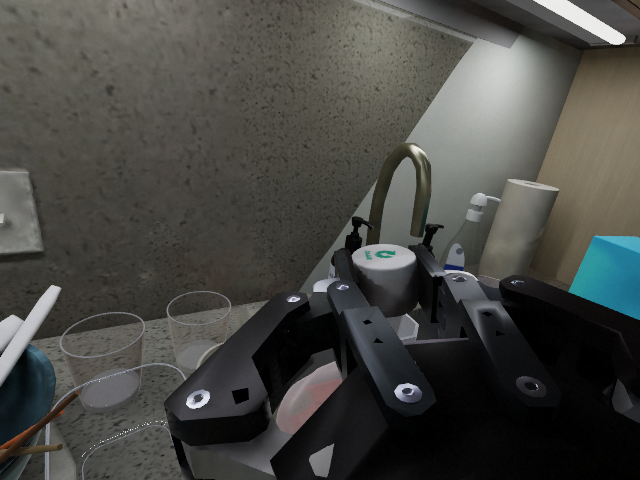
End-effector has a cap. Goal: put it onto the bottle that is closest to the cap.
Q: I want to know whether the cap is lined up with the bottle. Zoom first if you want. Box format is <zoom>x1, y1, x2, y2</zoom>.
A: <zoom>330, 250, 480, 400</zoom>
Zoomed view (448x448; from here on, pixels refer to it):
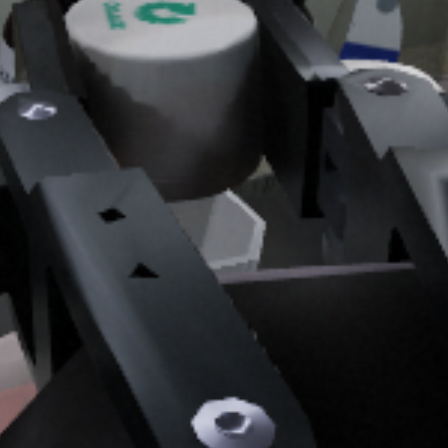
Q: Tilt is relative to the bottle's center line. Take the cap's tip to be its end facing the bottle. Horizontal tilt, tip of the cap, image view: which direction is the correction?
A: Left
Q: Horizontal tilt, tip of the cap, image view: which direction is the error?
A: Right
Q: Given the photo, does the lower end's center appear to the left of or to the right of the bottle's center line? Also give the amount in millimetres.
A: left, 5.9 mm
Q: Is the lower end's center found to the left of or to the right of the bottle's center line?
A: left
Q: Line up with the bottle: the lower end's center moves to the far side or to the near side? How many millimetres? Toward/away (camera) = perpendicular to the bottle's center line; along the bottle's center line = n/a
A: near side, 7.4 mm
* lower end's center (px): [159, 146]
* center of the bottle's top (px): [181, 214]
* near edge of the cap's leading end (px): [144, 203]
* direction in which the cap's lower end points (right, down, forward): [0.06, 0.93, 0.36]
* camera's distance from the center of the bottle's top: 16.6 cm
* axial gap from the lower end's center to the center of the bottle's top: 6.7 mm
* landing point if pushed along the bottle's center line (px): [151, 181]
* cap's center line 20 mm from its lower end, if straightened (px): [184, 36]
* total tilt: 11°
